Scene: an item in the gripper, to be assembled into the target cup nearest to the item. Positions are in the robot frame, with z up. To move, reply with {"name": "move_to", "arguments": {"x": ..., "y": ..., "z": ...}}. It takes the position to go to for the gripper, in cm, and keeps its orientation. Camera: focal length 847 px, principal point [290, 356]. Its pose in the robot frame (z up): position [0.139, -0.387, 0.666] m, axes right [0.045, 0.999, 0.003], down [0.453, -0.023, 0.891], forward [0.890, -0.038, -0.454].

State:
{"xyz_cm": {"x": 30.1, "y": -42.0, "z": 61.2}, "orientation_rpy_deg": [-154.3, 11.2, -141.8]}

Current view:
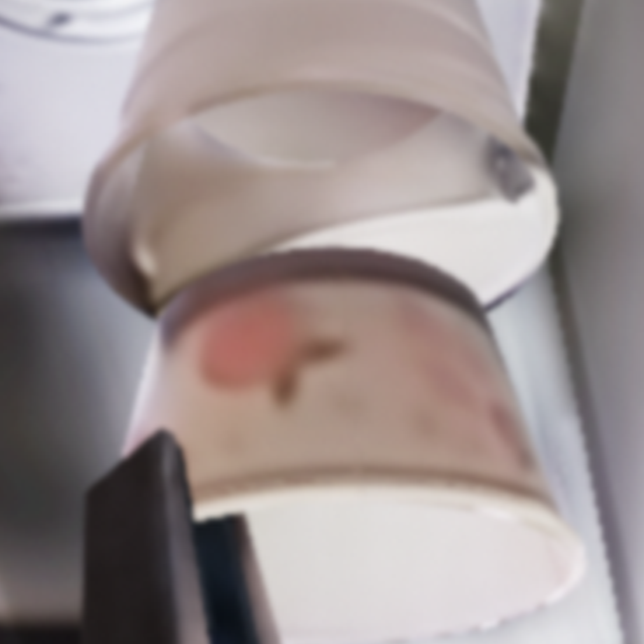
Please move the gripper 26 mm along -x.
{"name": "move_to", "arguments": {"x": 27.5, "y": -42.0, "z": 61.2}}
